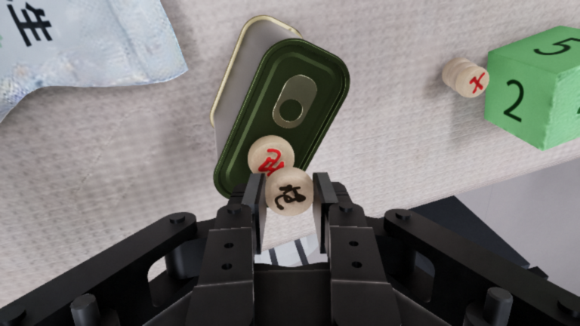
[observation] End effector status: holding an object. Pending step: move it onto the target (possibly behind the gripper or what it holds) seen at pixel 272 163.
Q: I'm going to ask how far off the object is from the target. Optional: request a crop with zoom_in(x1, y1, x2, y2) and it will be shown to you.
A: zoom_in(220, 120, 340, 240)
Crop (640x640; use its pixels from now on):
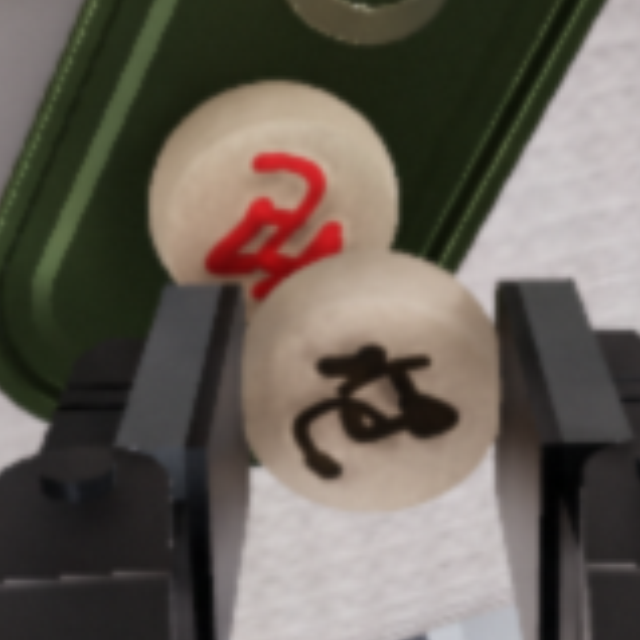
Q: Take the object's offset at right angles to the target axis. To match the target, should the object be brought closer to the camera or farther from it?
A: Closer
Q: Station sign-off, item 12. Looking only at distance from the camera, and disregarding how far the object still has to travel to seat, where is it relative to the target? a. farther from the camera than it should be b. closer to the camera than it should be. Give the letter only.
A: a
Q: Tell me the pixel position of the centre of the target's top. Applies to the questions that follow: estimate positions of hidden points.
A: (283, 230)
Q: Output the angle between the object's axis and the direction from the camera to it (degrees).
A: 33
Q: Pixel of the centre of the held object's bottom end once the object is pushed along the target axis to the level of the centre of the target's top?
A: (341, 281)
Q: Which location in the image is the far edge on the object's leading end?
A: (405, 450)
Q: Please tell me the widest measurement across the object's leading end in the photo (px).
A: 252
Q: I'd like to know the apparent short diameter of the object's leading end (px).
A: 210
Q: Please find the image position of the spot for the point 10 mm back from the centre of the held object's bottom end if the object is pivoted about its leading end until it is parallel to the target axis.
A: (395, 415)
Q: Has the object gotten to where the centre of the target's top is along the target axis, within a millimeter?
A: No
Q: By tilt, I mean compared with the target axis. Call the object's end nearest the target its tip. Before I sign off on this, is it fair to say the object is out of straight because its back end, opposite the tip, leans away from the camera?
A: No
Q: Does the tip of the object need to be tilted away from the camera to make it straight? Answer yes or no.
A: no
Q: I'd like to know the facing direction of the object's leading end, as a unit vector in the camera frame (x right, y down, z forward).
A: [-0.02, -0.49, 0.87]
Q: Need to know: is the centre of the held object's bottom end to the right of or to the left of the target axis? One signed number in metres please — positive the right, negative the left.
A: 0.003
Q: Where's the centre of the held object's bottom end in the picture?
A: (370, 352)
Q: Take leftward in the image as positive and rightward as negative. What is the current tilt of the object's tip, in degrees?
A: -11°
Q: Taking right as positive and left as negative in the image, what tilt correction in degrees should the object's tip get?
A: -11°
